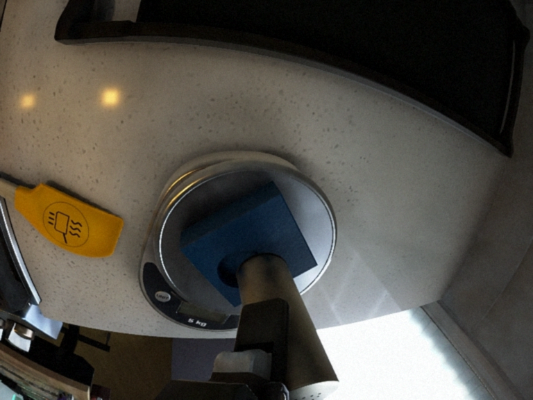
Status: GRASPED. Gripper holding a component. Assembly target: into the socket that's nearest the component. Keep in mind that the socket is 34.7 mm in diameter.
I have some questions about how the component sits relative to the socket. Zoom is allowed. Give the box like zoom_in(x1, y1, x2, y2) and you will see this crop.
zoom_in(170, 150, 420, 400)
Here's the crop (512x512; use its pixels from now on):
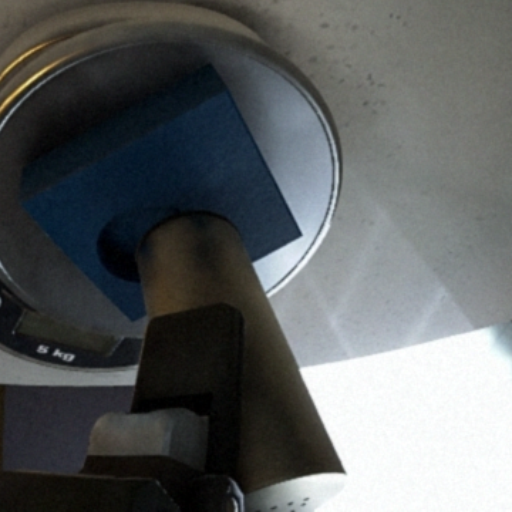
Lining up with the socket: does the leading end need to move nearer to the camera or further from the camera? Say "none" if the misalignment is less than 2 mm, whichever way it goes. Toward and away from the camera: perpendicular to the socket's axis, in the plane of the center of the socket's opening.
Further
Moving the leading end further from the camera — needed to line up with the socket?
Yes
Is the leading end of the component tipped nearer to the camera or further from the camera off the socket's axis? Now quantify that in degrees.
Further, 1°
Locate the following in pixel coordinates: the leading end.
(189, 252)
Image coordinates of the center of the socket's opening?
(149, 246)
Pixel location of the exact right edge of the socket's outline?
(200, 233)
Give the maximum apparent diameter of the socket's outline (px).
105 px
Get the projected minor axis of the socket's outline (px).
78 px
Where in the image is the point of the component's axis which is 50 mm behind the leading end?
(233, 389)
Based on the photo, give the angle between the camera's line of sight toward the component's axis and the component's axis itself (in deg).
43°
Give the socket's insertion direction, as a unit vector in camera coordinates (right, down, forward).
[-0.21, -0.42, 0.88]
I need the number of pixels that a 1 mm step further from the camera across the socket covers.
2.3
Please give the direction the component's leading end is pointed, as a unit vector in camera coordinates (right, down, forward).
[-0.21, -0.41, 0.89]
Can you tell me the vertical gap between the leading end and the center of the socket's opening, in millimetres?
14.3 mm
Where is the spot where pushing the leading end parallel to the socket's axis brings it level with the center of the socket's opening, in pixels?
(180, 223)
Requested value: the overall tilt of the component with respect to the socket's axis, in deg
1°
